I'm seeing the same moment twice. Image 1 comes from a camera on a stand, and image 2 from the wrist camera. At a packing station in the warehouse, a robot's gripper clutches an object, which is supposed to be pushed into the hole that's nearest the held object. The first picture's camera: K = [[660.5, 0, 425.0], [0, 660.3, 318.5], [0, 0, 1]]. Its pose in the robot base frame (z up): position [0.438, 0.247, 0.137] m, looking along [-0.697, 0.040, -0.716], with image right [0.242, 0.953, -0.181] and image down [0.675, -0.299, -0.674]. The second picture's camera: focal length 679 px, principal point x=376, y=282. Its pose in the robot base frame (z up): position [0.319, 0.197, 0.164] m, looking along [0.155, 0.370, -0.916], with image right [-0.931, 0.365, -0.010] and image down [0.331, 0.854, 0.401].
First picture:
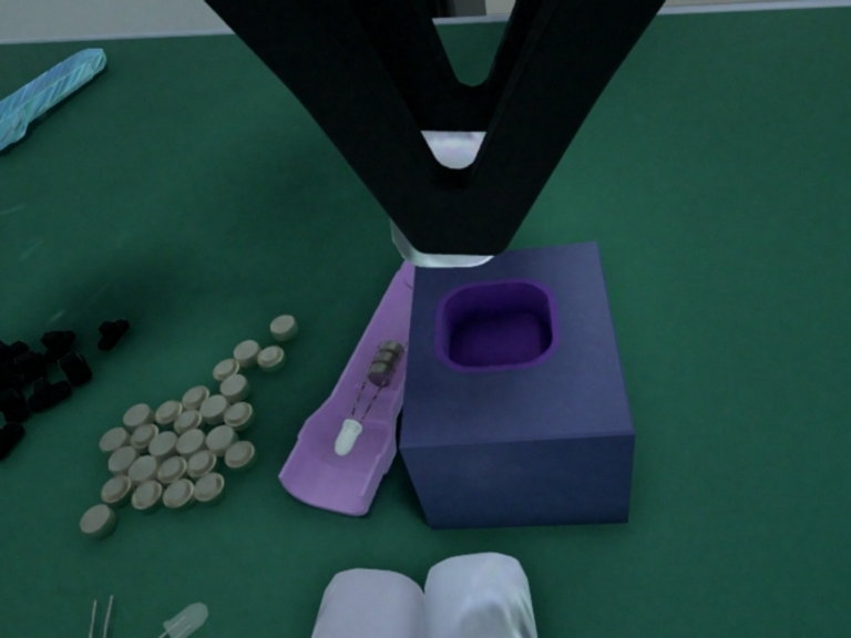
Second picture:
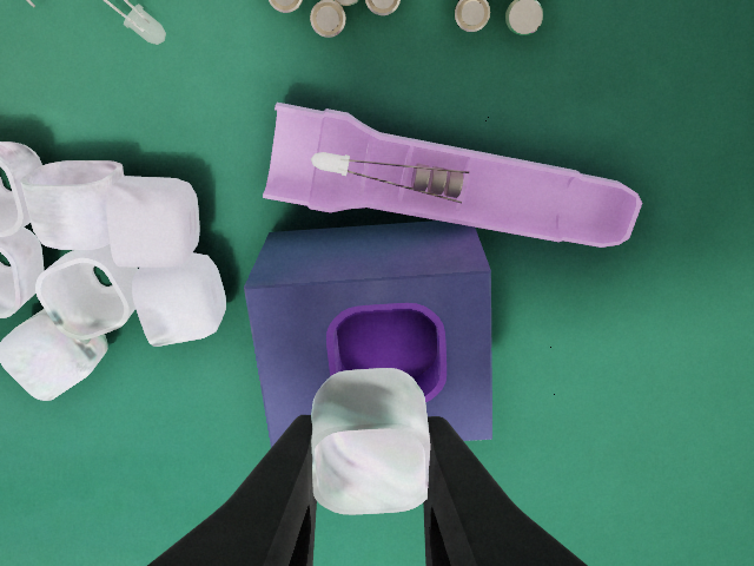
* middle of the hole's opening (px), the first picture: x=495, y=322
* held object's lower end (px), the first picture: x=449, y=240
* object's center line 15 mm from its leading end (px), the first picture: x=446, y=169
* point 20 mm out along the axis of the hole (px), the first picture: x=484, y=251
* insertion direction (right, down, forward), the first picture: [0.18, 0.67, 0.72]
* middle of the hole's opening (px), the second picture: x=387, y=357
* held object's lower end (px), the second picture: x=370, y=402
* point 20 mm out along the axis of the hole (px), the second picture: x=387, y=410
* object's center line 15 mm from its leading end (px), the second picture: x=370, y=464
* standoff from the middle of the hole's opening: 25.8 mm
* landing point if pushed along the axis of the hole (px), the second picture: x=373, y=334
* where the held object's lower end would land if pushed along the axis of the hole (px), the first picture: x=468, y=334

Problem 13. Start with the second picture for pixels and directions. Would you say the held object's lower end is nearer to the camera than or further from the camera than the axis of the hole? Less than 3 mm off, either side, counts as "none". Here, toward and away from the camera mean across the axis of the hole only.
nearer

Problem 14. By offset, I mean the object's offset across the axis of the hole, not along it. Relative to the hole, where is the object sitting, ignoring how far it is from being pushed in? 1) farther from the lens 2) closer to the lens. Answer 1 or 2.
2

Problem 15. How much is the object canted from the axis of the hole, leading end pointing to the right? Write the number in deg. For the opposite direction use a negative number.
-1

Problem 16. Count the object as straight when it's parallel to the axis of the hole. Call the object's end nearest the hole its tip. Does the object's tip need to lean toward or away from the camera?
It needs to lean away from the camera.

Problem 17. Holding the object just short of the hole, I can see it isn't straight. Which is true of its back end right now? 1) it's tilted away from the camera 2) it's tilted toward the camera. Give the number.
1
